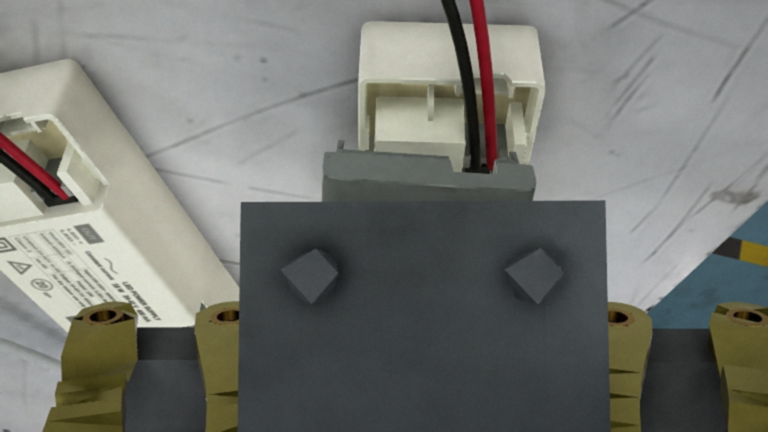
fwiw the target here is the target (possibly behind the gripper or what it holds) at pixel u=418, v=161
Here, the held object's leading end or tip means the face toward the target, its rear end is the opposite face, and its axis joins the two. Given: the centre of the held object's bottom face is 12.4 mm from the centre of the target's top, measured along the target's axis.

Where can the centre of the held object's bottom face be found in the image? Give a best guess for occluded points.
[422, 186]

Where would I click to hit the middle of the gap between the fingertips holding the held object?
[419, 259]

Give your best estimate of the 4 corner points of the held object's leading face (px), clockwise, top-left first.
[338, 137], [515, 149], [499, 231], [335, 220]

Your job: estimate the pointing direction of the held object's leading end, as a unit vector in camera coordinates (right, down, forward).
[0.02, -0.64, 0.77]

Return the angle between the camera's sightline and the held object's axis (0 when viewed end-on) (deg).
38°

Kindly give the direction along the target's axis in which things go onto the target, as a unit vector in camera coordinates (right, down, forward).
[0.02, -0.78, 0.63]

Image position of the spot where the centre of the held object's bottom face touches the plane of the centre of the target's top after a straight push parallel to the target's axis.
[421, 143]

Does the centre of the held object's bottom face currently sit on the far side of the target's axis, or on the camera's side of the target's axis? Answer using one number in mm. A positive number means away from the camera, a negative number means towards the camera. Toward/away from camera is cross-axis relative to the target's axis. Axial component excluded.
-5.7

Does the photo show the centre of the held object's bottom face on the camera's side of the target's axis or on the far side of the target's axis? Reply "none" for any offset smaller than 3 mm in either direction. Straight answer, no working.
Camera's side

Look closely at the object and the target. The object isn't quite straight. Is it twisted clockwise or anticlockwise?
clockwise

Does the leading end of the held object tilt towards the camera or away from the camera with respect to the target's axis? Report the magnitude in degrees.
Away, 11°

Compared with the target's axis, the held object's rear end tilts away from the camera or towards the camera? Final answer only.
Towards

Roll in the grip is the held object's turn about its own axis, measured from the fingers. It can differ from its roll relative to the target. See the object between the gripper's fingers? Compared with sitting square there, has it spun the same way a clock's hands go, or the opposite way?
It has spun the same way as a clock's hands, by 5°.

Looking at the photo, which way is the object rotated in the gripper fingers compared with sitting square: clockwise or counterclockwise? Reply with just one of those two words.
clockwise

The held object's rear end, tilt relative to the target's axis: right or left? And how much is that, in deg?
0°

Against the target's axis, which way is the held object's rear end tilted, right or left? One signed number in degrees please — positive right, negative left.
0

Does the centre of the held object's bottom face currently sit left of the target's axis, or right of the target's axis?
Right

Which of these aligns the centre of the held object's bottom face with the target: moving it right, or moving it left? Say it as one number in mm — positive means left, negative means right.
0.8

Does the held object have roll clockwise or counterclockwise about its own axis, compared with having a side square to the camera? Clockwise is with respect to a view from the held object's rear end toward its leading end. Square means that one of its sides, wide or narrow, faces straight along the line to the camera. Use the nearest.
Clockwise
